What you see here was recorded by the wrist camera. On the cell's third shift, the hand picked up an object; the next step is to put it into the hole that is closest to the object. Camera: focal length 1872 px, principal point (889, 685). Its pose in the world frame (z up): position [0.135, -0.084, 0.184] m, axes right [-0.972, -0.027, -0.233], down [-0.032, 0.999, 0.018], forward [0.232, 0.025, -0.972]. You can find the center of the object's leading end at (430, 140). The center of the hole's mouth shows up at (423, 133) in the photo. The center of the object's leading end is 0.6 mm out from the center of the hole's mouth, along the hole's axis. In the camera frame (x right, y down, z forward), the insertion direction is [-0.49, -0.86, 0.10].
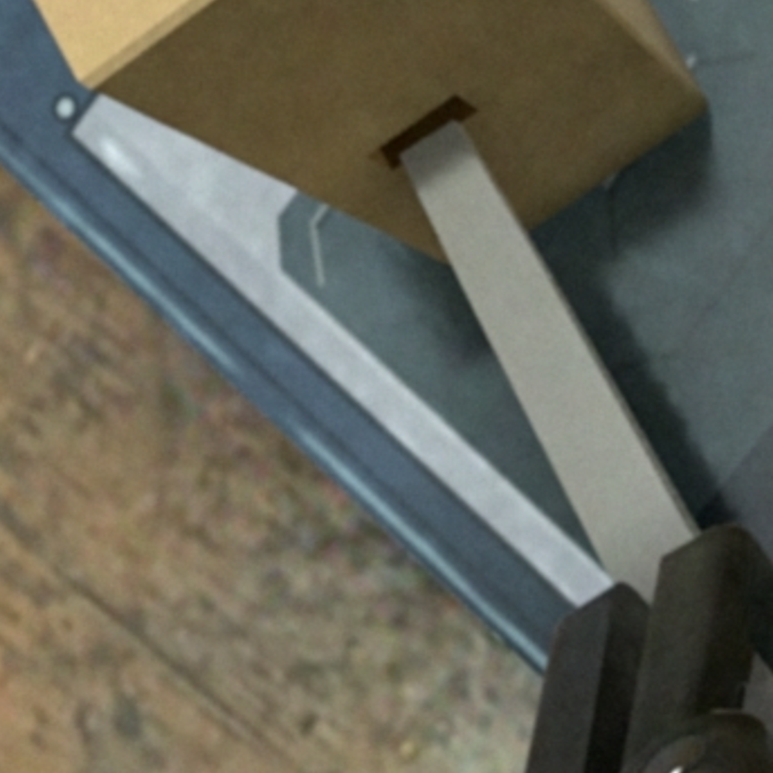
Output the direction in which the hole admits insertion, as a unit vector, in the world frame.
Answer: [0.53, -0.85, 0.00]
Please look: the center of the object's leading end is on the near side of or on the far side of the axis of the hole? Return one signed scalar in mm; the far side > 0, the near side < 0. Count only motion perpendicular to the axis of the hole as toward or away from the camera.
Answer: 0.5
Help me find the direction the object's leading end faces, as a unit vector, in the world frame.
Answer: [0.51, -0.86, 0.05]
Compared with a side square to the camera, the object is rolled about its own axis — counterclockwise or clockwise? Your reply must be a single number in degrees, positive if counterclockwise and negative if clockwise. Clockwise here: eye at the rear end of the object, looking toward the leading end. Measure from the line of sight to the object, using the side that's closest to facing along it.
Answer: 14
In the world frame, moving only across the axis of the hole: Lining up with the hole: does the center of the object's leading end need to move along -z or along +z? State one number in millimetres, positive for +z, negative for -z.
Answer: 0.5
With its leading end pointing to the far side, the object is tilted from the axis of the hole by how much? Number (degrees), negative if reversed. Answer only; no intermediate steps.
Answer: -3
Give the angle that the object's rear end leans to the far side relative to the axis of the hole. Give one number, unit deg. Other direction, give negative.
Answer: 3
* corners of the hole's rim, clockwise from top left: (365, 156), (455, 93), (479, 110), (392, 171)
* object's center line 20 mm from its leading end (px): (541, 343)
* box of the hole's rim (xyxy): [365, 93, 479, 171]
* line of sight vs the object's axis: 67°
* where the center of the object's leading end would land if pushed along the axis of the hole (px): (427, 134)
